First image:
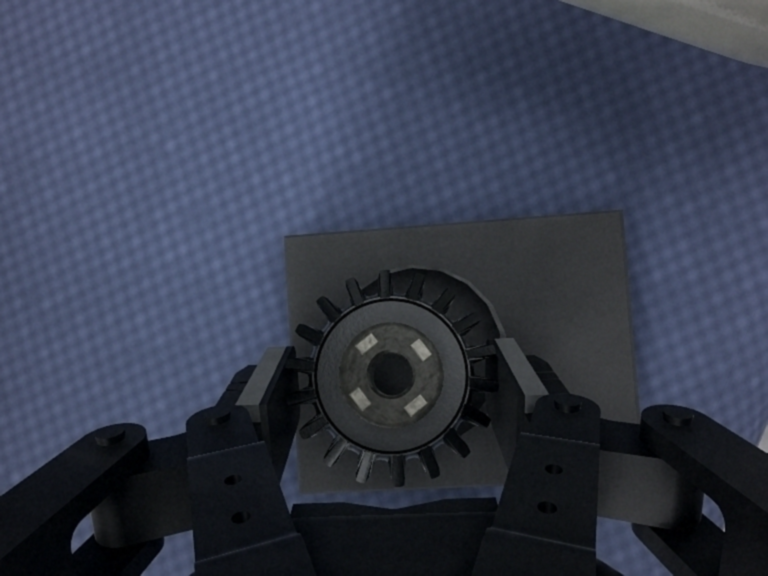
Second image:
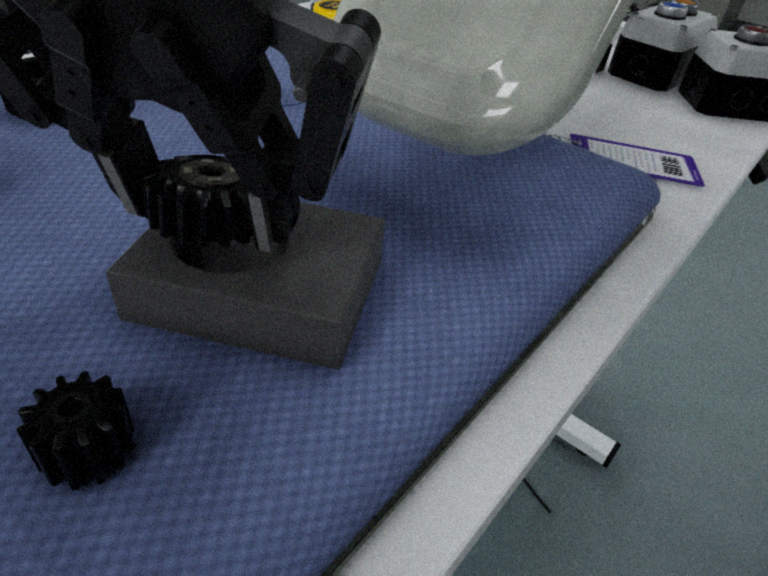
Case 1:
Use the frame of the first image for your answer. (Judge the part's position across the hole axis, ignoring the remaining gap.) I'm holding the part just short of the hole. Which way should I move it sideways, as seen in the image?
Right.
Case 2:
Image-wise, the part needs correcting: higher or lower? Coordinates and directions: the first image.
Higher
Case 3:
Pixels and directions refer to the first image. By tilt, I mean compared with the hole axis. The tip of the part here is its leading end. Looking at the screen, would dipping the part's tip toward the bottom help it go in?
No
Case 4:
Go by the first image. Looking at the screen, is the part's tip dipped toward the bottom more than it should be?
Yes
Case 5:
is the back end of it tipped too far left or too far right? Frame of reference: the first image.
right
